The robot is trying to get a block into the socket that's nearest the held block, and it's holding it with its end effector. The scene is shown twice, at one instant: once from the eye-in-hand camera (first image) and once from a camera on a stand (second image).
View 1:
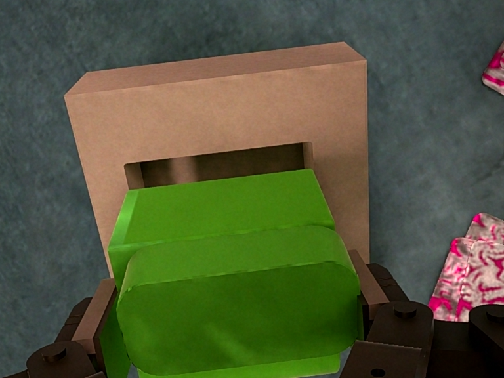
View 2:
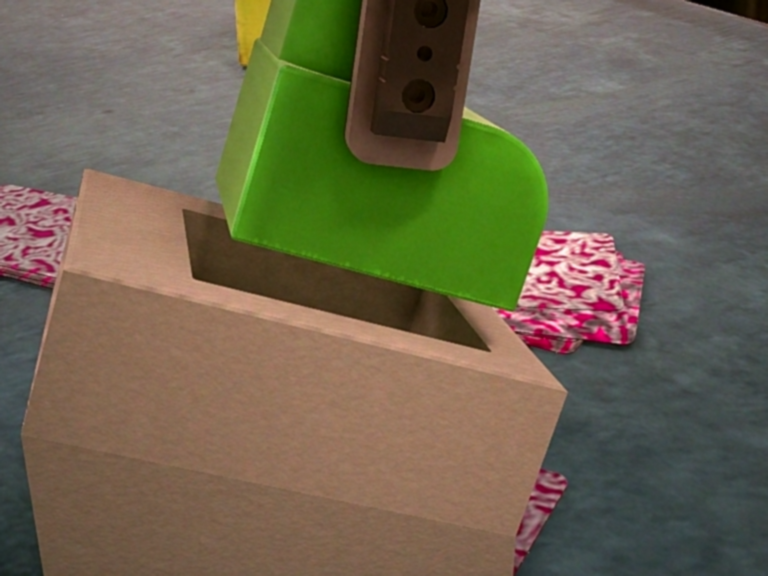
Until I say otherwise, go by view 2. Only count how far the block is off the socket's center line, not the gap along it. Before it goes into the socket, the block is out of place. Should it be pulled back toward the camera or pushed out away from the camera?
Pulled back

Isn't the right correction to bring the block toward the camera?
Yes

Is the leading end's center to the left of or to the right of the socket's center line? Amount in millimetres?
Right, 3.9 mm

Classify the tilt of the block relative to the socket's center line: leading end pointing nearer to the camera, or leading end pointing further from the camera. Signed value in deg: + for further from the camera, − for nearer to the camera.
0

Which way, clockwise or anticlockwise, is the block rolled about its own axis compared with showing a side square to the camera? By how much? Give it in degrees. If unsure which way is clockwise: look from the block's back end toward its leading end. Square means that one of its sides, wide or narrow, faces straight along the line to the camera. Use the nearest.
Anticlockwise, 13 degrees

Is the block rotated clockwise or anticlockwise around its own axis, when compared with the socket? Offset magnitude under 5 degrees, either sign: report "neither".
neither
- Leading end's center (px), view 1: (231,260)
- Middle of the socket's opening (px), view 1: (229,237)
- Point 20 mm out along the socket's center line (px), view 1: (231,267)
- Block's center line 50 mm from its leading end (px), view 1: (236,362)
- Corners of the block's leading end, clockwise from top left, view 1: (126,189), (312,167), (321,321), (159,341)
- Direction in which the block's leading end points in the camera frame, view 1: [-0.06, -0.42, 0.90]
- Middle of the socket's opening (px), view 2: (325,275)
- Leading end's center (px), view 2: (354,242)
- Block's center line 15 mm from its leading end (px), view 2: (373,180)
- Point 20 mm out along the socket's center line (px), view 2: (351,193)
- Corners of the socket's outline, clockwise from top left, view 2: (181,208), (428,272), (493,353), (192,279)
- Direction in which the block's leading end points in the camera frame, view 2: [-0.30, 0.93, 0.22]
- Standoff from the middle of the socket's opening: 9.3 mm
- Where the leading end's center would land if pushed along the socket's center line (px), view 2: (342,279)
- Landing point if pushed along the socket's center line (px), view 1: (230,246)

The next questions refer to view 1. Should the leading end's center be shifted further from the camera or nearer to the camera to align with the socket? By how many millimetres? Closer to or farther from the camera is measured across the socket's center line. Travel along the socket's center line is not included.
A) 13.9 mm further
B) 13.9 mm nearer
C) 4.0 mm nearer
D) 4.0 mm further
C

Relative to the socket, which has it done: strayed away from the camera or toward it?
away
